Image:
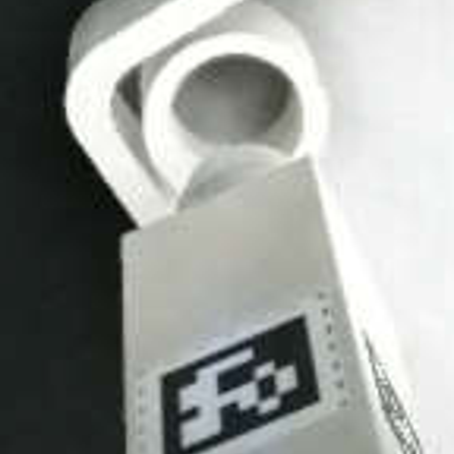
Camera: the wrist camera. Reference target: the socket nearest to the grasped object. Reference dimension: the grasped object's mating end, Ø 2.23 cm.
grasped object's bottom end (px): (245, 197)
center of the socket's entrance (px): (235, 120)
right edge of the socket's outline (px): (303, 106)
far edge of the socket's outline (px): (247, 183)
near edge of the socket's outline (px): (223, 54)
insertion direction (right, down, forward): [-0.13, -0.28, 0.95]
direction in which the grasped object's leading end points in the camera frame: [-0.13, -0.38, 0.92]
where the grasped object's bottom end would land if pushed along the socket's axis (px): (233, 134)
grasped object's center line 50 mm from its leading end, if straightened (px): (270, 329)

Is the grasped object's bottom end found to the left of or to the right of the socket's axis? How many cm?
left, 0.08 cm

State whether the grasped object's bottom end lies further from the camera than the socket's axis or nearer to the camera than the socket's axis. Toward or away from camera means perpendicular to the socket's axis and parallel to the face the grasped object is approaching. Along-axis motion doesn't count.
further

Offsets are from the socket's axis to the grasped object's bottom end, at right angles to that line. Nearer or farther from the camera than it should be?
farther

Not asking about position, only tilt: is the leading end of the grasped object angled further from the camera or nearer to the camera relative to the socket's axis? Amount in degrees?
nearer, 5.7°

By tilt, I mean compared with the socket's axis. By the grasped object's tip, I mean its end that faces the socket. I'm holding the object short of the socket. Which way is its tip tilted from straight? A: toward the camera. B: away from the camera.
A
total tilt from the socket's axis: 5.7°
